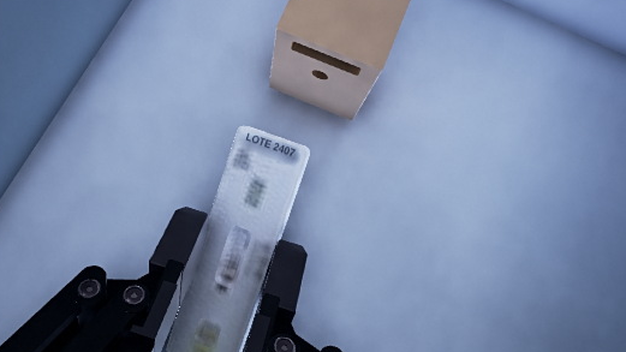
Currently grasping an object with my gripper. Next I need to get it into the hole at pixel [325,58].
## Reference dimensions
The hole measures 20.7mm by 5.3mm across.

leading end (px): (275, 136)
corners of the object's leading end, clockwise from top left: (238, 123), (243, 124), (312, 148), (308, 148)
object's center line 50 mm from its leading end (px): (217, 308)
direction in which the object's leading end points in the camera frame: [0.31, -0.94, -0.11]
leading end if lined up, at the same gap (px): (287, 145)
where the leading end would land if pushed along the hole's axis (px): (314, 47)
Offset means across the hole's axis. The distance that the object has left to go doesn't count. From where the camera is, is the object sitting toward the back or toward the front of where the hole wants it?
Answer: front
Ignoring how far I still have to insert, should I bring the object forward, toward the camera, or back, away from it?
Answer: I should bring it back.
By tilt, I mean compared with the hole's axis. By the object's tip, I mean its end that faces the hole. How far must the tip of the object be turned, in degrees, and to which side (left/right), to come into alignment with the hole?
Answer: 5 degrees, right
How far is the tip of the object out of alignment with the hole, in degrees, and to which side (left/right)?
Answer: 5 degrees, left
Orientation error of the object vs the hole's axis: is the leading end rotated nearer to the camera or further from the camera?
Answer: nearer
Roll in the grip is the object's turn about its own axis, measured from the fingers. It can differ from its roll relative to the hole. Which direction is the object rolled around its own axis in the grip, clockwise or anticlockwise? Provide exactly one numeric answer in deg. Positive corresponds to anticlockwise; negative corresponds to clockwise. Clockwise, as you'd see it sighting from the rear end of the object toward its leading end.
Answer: 11
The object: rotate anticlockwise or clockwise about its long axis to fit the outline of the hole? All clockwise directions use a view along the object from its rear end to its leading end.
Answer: clockwise
